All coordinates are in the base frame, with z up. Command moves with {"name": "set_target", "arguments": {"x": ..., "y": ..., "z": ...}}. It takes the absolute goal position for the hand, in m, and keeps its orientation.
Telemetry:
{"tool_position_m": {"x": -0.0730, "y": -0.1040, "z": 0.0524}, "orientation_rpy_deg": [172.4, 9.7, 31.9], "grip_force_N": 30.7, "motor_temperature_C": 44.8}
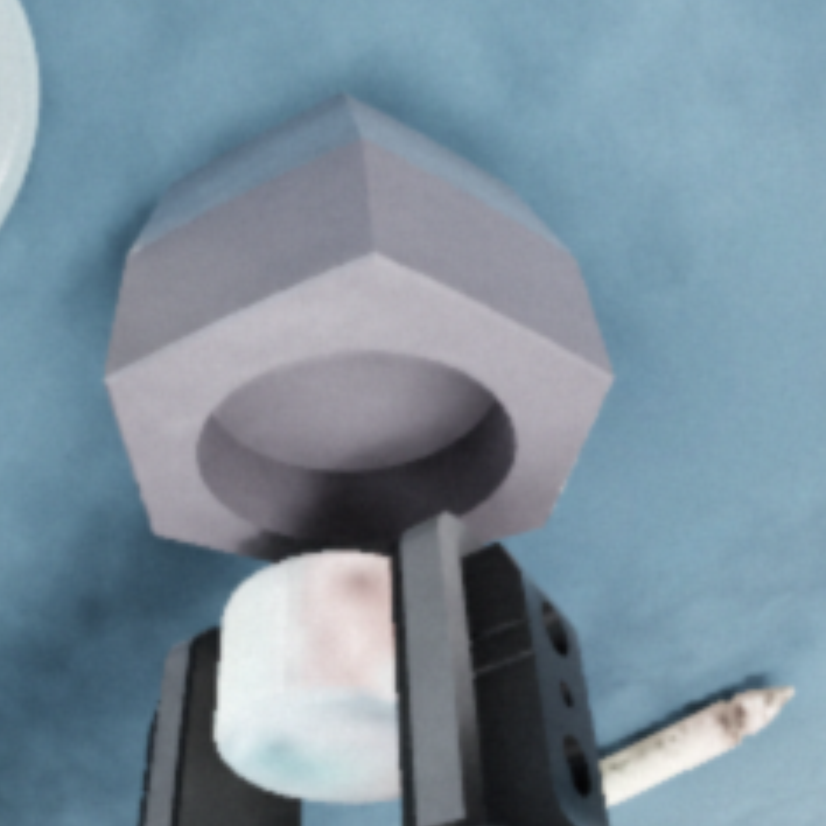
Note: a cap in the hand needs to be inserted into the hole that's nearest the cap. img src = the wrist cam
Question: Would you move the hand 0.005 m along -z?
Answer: {"name": "set_target", "arguments": {"x": -0.0730, "y": -0.1040, "z": 0.0474}}
